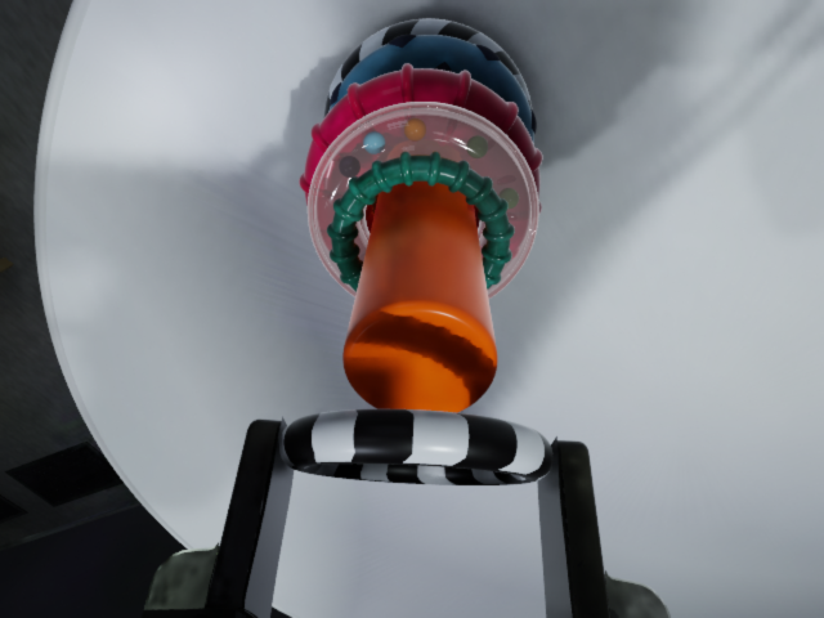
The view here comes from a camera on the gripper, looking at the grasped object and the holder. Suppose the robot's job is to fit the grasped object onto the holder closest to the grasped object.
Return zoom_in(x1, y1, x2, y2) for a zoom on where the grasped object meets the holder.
zoom_in(200, 178, 640, 618)
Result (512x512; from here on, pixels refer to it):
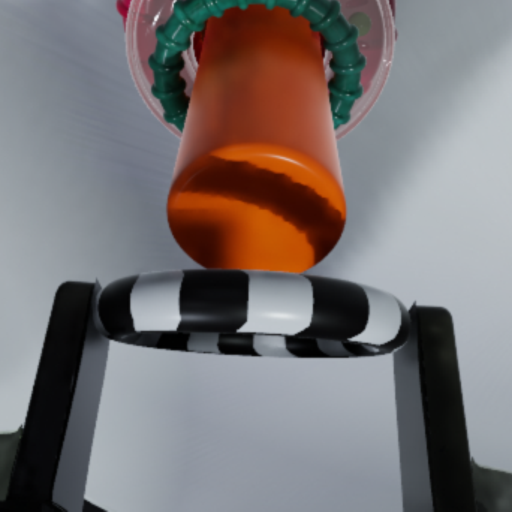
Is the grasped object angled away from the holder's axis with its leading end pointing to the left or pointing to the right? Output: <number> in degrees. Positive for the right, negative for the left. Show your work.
Leading end at (253, 293)
10 mm back along its center line: (250, 345)
If it were straight, that would be at (252, 334)
The difference has a component of 1.0 px to the left
At about 5.31 px/mm, that's 1.0 / 5.31 = 0.2 mm
Its rear end leans asin(0.2 / 10) = 1° that way, so its leading end points to the right
So: 1
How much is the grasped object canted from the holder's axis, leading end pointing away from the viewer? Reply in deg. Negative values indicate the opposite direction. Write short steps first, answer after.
If it were straight, the grasped object would be seen about 48° from end-on
It's seen about 81° from end-on
Its rear end leans 81 - 48 = 33° away from the viewer, so its leading end points toward the viewer
So: -33
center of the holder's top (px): (255, 224)
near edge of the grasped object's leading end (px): (252, 264)
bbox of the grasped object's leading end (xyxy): [107, 263, 402, 313]
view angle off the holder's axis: 42°
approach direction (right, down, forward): [0.03, -0.59, 0.81]
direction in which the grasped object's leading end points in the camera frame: [0.06, -0.93, 0.35]
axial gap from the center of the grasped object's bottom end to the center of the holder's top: 20.4 mm
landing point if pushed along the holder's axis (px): (255, 223)
